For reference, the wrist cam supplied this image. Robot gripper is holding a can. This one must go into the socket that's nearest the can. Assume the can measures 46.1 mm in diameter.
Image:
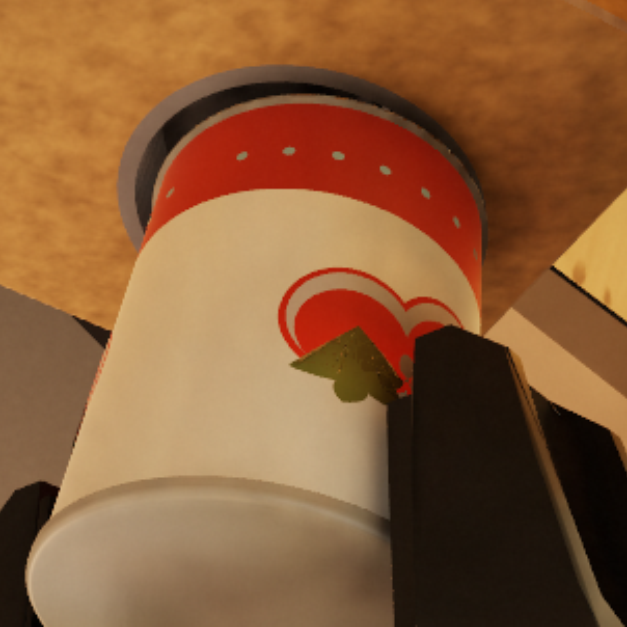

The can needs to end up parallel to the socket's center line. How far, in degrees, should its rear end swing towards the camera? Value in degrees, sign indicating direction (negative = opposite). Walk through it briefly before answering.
Leading end at (317, 230)
50 mm back along its center line: (263, 549)
If it were straight, that would be at (258, 550)
The difference has a component of 1.3 px towards the camera
At about 4.99 px/mm, that's 1.3 / 4.99 = 0.3 mm
Its rear end leans asin(0.3 / 50) = 0° that way
Answer: 0
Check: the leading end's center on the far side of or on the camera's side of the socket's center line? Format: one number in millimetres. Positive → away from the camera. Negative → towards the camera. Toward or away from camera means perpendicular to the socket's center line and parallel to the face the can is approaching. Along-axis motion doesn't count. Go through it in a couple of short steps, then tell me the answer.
Leading end at (317, 230), socket at (298, 219)
Gap along the axis ≈ 4.0 mm
Pushed straight in, it lands at (321, 211)
Its miss has a component of 12.3 px towards the camera
Scale that way ≈ 5.21 px/mm
Offset = 12.3 / 5.21 = 2.4 mm
Answer: -2.4
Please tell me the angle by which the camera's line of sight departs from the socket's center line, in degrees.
43°
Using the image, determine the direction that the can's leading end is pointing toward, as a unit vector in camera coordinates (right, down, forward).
[0.14, -0.67, 0.72]
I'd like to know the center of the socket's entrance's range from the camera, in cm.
16.1 cm
